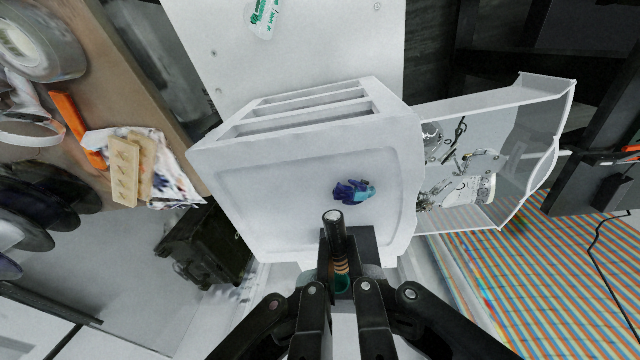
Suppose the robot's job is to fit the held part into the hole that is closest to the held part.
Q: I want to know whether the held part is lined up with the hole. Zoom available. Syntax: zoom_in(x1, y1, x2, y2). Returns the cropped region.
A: zoom_in(290, 220, 410, 340)
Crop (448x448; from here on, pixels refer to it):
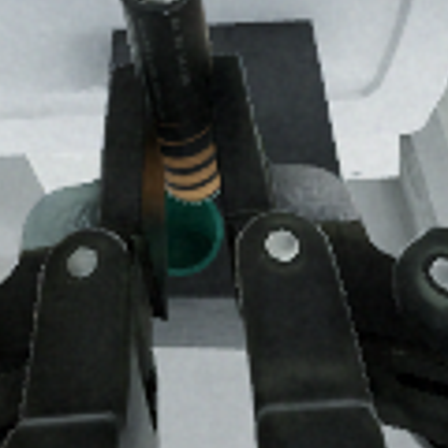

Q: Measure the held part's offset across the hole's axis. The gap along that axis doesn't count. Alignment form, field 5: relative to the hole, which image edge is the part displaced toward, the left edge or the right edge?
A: Right edge

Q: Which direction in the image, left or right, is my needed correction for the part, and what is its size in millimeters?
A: Left, 6 mm
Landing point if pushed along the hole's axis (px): (207, 243)
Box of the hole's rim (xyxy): [141, 191, 216, 269]
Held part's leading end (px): (195, 177)
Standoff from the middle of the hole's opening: 29 mm
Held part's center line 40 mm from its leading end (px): (167, 29)
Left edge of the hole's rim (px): (141, 235)

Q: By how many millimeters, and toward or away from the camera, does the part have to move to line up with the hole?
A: 4 mm away from the camera.

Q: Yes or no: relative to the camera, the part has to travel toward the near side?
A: No
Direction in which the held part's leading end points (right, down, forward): [0.18, 0.87, 0.46]
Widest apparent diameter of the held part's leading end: 66 px
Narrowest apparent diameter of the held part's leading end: 58 px

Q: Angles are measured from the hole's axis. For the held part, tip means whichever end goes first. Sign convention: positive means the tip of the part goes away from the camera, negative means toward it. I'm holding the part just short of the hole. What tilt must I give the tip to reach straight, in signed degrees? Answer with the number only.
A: 8

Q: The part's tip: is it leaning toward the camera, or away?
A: toward
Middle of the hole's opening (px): (178, 228)
